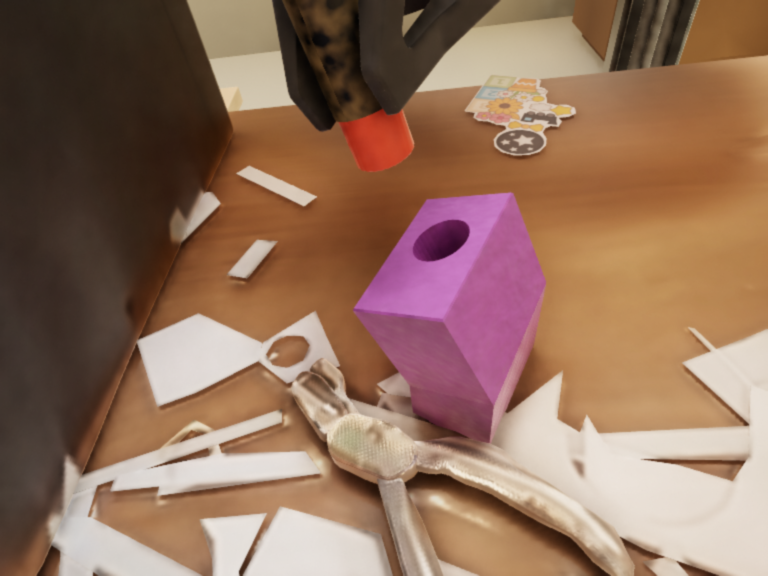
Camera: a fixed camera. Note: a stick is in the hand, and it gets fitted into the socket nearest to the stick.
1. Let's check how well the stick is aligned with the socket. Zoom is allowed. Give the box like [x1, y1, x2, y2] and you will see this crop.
[260, 0, 690, 430]
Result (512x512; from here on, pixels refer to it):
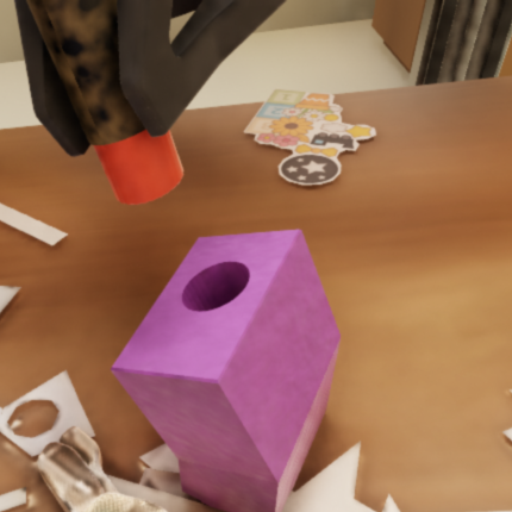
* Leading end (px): (150, 187)
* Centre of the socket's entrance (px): (215, 285)
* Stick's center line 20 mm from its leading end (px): (117, 103)
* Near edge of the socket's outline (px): (225, 304)
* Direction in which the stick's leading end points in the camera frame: [0.35, 0.73, 0.59]
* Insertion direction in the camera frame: [0.45, 0.68, 0.58]

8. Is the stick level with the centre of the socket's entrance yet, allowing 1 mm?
No
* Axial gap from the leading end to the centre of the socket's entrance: 30 mm
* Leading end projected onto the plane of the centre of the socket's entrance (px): (201, 282)

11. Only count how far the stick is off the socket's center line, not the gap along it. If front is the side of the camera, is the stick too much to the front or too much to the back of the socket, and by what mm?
Too much to the back, 4 mm.

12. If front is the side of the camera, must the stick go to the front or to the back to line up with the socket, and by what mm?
To the front, 4 mm.

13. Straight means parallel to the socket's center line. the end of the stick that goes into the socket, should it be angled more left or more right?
right

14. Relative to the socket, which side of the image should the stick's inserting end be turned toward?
Right

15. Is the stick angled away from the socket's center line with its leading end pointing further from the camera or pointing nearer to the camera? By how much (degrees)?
0°

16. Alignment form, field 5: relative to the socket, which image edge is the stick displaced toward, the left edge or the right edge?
Left edge

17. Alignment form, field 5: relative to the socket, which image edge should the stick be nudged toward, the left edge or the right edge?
Right edge
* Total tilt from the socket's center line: 7°
